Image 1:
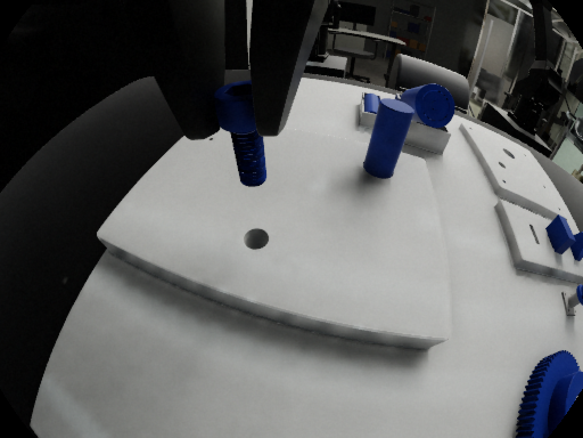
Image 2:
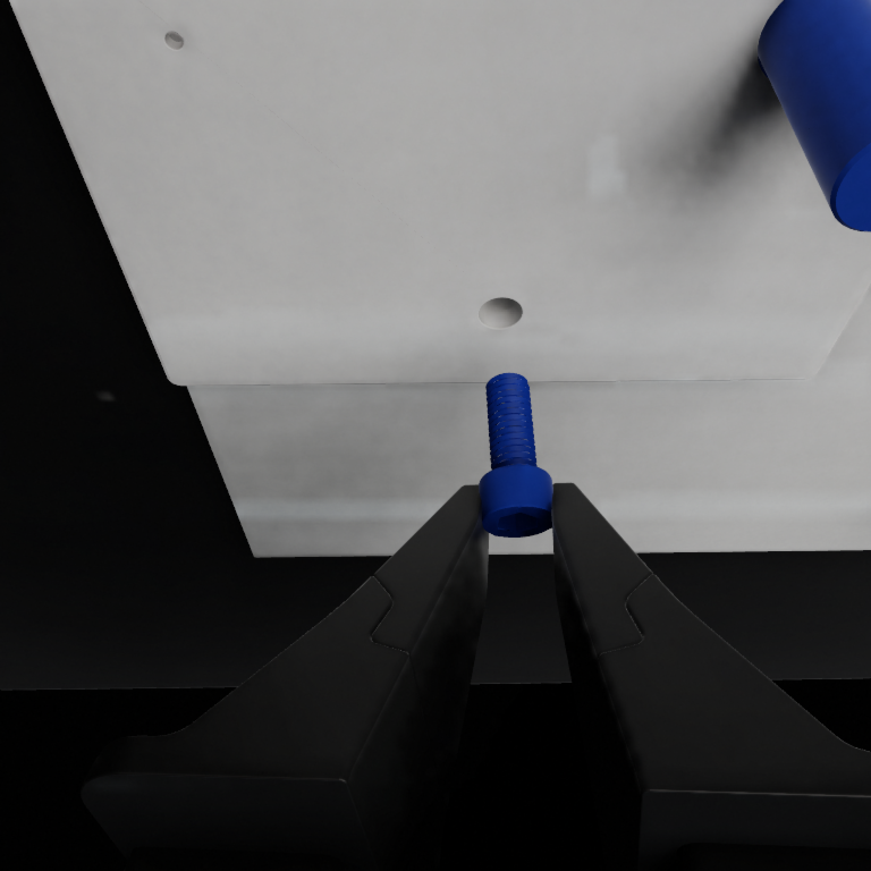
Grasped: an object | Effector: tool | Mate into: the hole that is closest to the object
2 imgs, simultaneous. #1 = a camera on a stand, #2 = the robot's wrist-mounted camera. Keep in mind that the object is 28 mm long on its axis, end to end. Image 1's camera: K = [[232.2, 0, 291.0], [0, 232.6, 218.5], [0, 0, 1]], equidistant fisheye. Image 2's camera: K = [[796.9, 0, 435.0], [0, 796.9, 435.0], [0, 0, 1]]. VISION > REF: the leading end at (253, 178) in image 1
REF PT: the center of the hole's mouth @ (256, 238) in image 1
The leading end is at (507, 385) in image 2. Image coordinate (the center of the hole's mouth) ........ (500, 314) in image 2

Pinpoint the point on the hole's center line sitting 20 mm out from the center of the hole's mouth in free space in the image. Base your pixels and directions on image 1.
(249, 199)
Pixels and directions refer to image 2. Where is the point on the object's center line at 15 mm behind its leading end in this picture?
(513, 455)
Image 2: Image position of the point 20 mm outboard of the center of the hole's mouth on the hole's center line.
(506, 388)
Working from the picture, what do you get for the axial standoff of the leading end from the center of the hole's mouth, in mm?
24
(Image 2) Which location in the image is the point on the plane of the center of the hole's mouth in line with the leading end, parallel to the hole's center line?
(499, 295)
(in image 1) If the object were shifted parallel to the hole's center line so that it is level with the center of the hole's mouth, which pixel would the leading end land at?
(259, 227)
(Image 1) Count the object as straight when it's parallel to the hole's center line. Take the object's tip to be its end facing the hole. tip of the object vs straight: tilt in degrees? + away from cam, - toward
+4°
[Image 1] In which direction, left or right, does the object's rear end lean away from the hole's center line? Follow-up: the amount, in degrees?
2° left
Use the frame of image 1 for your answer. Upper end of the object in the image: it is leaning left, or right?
left
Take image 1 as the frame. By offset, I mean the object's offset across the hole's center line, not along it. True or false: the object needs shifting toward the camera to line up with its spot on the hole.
True
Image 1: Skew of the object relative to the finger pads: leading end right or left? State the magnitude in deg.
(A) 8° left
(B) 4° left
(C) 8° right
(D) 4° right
B
